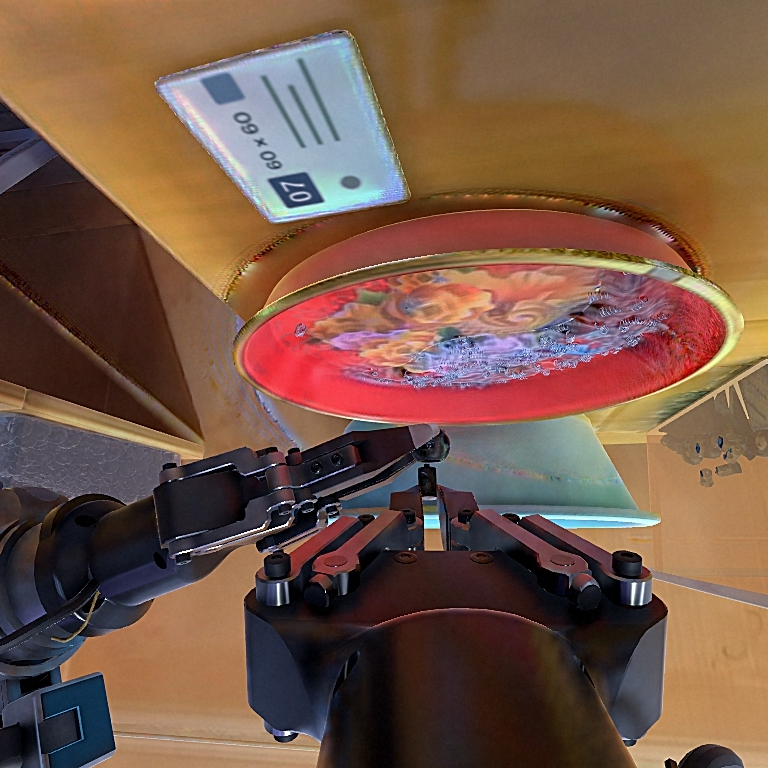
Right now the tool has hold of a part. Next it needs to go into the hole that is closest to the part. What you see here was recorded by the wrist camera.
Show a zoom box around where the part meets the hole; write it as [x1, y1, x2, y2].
[360, 430, 460, 530]
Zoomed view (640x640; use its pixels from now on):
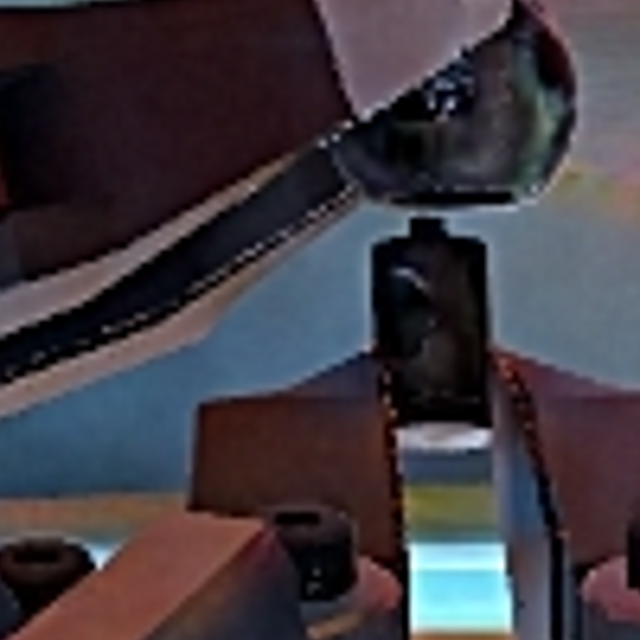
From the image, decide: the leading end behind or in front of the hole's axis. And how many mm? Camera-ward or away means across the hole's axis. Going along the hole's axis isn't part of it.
Unclear from this view: probably between 5.0 mm in front and 9.0 mm behind. A closer look or another angle would help.
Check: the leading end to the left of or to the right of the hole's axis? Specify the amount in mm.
1.7 mm left
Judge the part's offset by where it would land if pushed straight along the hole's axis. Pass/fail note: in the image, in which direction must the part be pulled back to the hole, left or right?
Right
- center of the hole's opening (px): [451, 199]
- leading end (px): [427, 218]
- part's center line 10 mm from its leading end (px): [432, 360]
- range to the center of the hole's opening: 23.2 cm
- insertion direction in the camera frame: [0.00, -0.96, 0.29]
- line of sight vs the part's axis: 75.5 degrees
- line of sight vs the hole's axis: 82.0 degrees
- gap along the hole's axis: 1.0 mm
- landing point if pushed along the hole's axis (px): [427, 204]
